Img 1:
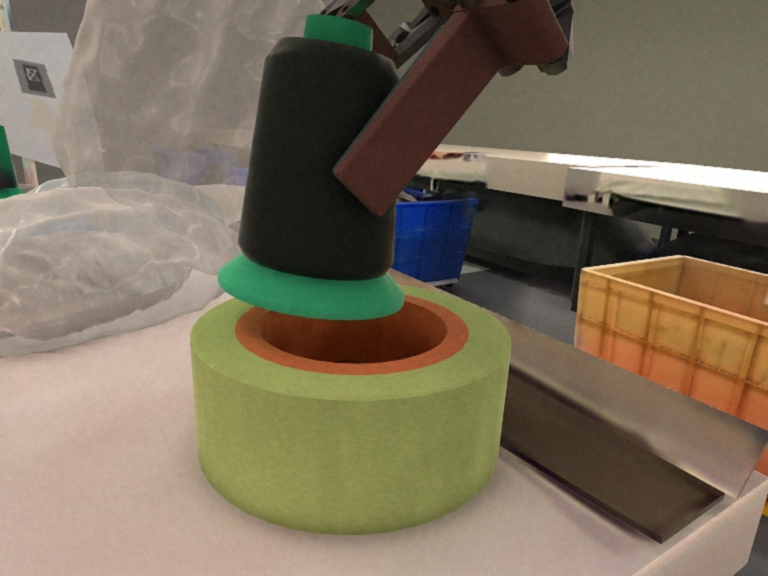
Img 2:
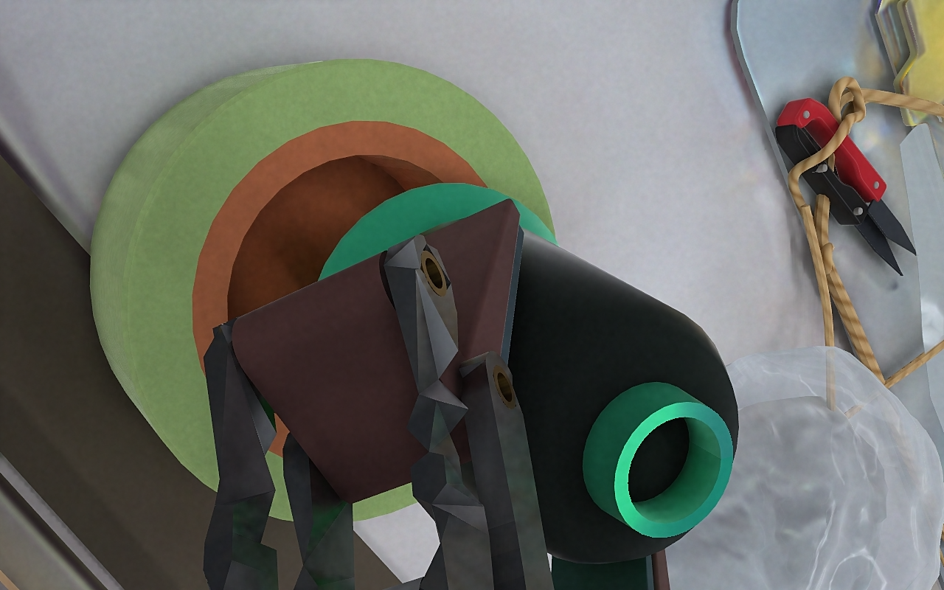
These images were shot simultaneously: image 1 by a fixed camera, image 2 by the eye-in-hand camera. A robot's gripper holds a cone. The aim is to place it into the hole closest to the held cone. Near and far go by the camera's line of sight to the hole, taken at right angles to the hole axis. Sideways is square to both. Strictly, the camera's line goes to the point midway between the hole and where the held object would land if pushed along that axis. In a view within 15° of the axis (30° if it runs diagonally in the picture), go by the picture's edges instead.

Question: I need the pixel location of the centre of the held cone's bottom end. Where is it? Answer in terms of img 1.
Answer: (313, 287)

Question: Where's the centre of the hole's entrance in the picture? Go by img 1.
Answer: (353, 323)

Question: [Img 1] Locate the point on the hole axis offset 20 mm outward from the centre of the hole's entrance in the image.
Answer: (355, 271)

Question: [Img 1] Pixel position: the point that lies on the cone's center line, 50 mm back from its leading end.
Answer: (331, 153)

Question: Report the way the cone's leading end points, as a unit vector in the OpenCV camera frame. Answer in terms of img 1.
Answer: [-0.16, 0.95, 0.25]

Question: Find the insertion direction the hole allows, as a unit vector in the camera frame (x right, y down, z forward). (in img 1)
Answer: [-0.04, 0.96, 0.29]

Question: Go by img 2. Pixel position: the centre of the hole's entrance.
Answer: (367, 299)

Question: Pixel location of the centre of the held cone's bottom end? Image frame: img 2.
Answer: (445, 325)

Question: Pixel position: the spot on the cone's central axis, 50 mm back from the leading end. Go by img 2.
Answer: (537, 385)

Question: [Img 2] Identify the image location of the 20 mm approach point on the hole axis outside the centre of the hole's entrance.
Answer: (403, 314)

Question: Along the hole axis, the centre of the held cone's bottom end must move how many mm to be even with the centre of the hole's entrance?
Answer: 12 mm

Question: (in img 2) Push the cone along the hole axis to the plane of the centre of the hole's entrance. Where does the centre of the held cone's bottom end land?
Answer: (424, 317)

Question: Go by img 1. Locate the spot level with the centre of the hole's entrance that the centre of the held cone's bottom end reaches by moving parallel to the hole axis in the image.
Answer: (313, 316)

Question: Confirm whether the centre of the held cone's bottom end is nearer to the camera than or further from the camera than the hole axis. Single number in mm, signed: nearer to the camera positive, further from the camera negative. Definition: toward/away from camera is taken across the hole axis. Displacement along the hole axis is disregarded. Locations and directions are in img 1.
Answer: -7

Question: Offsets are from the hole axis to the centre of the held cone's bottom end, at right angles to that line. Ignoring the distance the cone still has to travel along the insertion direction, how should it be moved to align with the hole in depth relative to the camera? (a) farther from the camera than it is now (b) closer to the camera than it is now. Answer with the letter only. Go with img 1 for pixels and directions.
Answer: b

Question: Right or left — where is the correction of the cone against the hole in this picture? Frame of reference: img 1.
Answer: Right

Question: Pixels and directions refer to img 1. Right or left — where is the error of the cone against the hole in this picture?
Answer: Left

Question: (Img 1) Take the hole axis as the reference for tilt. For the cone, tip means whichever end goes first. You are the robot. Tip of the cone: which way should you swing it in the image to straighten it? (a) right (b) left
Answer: a

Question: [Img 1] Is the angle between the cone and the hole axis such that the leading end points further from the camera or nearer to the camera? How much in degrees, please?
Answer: Nearer, 1°

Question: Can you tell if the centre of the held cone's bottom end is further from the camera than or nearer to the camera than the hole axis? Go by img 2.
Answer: Further

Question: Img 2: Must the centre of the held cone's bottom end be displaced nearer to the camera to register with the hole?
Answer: Yes
